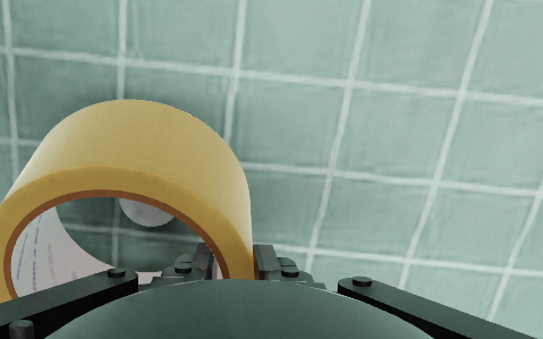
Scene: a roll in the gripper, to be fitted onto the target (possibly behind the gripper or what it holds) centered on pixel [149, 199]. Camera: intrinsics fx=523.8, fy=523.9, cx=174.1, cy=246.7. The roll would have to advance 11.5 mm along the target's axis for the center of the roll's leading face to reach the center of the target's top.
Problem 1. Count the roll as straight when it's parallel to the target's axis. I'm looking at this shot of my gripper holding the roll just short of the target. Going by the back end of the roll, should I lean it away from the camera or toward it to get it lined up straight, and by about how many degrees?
Toward the camera, 11°

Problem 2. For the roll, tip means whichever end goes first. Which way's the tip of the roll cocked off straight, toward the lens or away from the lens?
Toward

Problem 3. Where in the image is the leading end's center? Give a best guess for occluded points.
x=138, y=205

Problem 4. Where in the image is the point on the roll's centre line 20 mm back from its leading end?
x=131, y=232

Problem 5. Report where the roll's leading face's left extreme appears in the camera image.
x=30, y=173

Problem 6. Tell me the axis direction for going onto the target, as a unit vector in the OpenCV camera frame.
[0.06, -0.44, 0.90]

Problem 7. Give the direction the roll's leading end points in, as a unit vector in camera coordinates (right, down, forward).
[0.09, -0.59, 0.80]

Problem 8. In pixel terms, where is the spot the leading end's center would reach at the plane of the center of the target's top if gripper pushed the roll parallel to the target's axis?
x=141, y=196

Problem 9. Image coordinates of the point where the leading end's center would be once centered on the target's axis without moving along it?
x=146, y=209
